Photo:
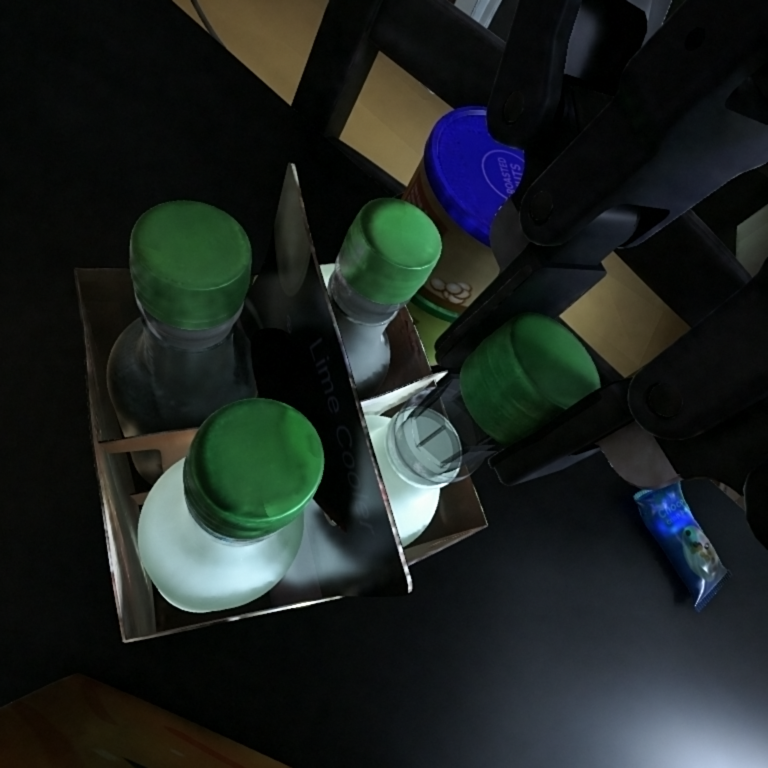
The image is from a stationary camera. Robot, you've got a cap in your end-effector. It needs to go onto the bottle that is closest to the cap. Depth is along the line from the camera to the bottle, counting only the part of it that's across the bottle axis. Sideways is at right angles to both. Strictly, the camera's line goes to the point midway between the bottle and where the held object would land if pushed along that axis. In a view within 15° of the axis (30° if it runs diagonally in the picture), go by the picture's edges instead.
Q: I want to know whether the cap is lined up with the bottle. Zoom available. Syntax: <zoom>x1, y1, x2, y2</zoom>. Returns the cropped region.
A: <zoom>420, 340, 600, 520</zoom>
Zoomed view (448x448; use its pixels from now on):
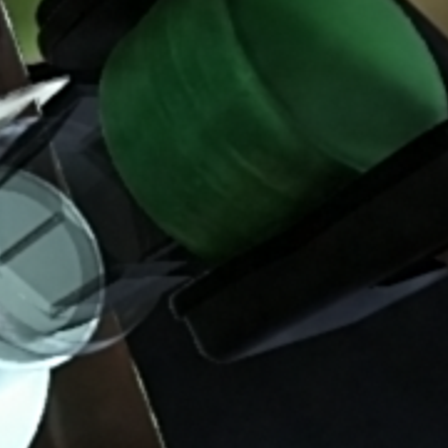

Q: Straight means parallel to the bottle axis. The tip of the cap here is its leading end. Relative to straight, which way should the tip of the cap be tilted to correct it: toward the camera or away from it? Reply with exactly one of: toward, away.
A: away

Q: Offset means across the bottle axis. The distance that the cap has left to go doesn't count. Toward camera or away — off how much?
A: 3.8 mm away from the camera.

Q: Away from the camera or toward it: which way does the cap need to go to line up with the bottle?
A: toward

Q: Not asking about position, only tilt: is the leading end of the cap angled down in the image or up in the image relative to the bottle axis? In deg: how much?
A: Down, 3°

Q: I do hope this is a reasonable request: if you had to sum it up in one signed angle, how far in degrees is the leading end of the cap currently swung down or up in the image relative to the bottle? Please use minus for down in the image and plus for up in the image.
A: -3°
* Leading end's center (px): [206, 149]
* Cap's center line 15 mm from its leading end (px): [319, 62]
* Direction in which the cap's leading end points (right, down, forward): [-0.45, 0.51, 0.73]
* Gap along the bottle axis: 6.4 mm
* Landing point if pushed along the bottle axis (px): [169, 175]
